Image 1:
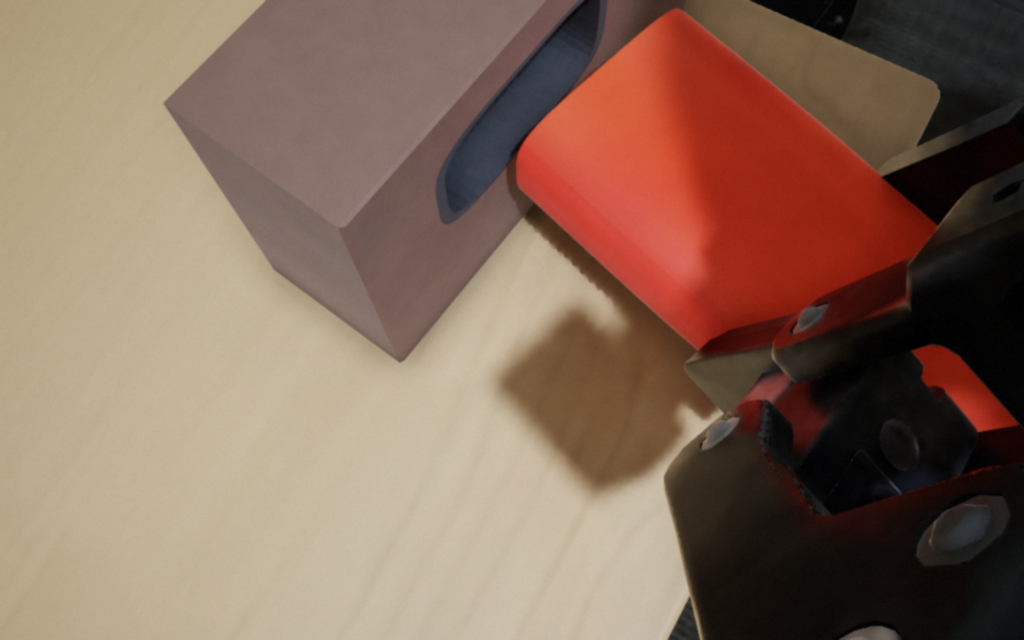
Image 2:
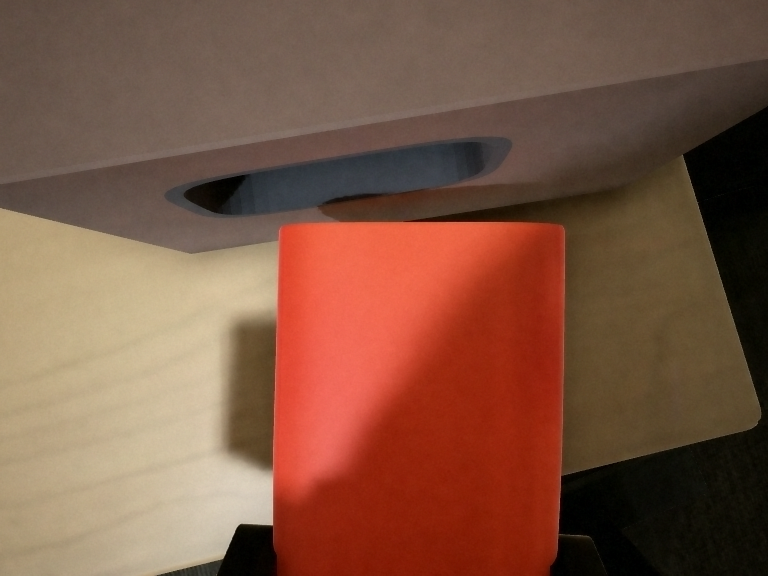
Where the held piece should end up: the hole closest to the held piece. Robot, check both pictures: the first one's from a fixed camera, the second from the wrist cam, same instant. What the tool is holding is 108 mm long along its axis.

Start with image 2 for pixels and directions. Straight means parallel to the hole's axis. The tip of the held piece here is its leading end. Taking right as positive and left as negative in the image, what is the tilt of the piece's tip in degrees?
9°
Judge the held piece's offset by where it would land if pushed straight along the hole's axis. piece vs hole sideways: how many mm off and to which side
10 mm, right
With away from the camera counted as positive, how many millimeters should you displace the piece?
-3 mm
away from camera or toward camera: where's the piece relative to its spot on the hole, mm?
away from camera, 3 mm
